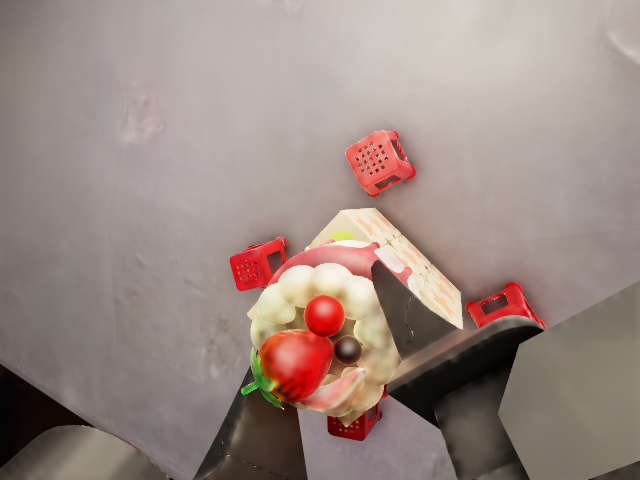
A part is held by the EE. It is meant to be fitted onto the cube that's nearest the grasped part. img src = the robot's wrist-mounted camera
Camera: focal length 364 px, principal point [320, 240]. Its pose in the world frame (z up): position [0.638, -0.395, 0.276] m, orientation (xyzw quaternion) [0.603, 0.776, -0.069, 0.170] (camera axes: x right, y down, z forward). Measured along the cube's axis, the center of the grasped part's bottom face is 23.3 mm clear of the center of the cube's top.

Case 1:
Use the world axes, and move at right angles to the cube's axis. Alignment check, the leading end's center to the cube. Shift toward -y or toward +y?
-y
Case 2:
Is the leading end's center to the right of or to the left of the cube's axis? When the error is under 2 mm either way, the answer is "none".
Right
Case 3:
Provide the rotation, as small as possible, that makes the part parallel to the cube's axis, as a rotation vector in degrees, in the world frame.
[0, 0, 0]
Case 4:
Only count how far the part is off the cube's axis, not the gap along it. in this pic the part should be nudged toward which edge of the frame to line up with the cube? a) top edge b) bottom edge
b
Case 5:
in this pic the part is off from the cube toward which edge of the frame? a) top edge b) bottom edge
a
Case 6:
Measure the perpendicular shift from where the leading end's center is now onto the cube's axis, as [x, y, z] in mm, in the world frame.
[17.2, -8.9, 0.0]
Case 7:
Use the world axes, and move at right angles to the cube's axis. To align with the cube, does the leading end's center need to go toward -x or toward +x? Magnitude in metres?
0.0172 m +x
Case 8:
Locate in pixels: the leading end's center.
[354, 310]
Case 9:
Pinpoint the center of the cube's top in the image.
[342, 322]
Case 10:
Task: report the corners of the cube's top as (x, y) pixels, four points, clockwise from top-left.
[340, 208], [464, 333], [344, 429], [244, 313]
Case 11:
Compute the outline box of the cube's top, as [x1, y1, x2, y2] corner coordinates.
[244, 208, 464, 429]
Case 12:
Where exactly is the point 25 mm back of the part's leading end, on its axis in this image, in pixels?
[338, 327]
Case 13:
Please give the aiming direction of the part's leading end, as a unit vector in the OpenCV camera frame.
[0.34, -0.10, 0.93]
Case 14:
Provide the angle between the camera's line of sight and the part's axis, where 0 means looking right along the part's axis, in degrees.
22
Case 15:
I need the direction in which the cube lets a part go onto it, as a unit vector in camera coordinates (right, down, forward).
[0.35, -0.10, 0.93]
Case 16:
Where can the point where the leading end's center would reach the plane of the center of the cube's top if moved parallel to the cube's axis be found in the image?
[365, 298]
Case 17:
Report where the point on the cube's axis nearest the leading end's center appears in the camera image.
[329, 336]
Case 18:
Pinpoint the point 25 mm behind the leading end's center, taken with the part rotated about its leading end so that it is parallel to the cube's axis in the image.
[338, 327]
